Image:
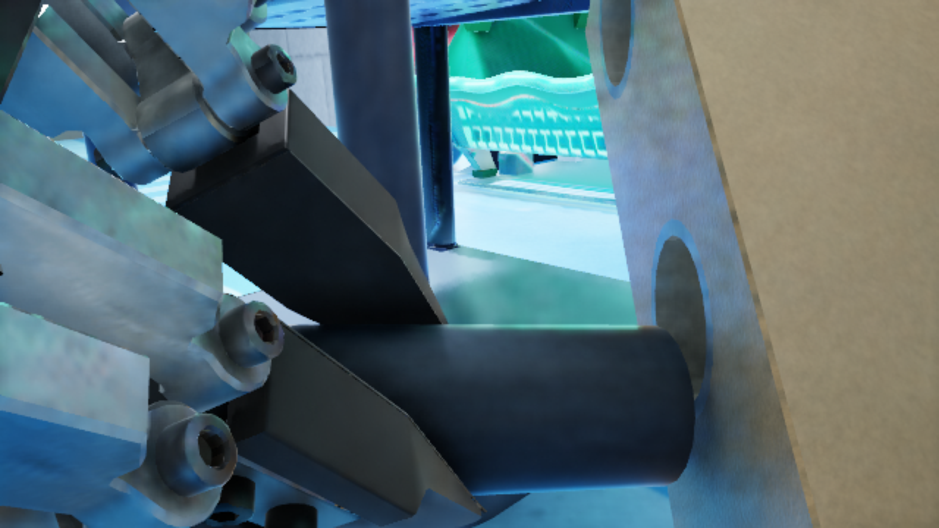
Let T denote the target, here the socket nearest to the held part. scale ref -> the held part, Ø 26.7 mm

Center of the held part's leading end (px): (654, 404)
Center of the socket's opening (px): (677, 319)
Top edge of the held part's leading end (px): (650, 325)
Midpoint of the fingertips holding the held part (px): (462, 439)
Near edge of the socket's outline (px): (705, 312)
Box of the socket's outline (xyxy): [655, 236, 706, 404]
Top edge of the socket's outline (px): (669, 236)
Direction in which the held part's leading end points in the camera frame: [0.98, 0.02, 0.21]
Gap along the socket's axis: 0.55 cm
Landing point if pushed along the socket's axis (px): (687, 402)
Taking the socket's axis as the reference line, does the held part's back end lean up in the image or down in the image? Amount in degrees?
3 deg up
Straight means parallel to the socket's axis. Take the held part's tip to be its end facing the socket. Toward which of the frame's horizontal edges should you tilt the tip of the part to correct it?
Toward the top edge
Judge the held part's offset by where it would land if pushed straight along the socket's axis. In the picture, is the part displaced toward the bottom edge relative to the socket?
Yes
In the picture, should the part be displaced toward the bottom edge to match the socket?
No
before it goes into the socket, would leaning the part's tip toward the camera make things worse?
no
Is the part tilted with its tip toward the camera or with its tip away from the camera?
It's tilted 12° with its tip away from the camera.
